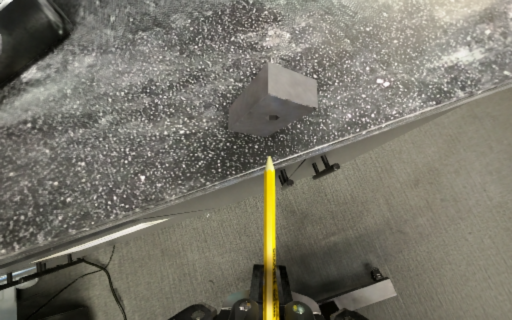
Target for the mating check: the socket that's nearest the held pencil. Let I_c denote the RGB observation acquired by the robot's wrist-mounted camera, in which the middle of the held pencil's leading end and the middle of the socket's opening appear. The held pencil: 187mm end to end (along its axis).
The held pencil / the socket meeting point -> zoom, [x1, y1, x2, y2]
[210, 100, 330, 220]
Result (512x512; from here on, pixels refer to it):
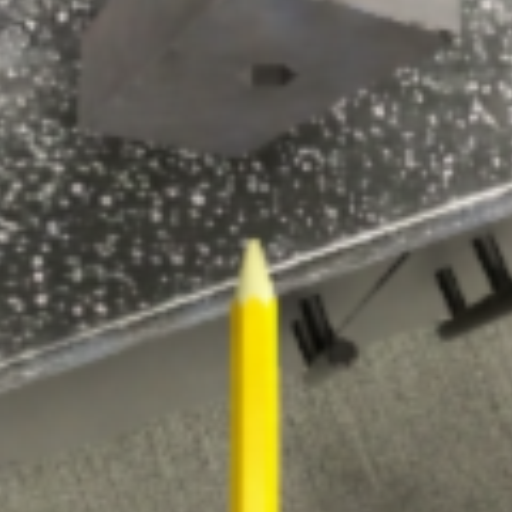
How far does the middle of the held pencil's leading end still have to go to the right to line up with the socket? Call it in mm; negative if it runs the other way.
+2.3
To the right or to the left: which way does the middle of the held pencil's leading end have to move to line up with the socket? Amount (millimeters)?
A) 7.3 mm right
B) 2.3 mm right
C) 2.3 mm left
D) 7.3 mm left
B
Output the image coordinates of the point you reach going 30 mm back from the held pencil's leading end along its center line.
[254, 422]
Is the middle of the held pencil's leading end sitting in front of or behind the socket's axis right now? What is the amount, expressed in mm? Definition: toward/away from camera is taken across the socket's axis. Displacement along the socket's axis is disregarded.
in front, 4.1 mm
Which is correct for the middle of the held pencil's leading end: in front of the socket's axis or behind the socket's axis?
in front
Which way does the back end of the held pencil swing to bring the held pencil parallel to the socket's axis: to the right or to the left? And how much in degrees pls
0°
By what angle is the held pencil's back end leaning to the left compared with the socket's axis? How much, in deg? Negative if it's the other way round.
0
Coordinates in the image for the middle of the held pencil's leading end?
[254, 238]
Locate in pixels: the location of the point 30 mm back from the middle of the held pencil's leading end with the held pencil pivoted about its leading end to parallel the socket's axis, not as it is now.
[254, 422]
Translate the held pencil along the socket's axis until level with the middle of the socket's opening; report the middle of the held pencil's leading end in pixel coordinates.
[253, 66]
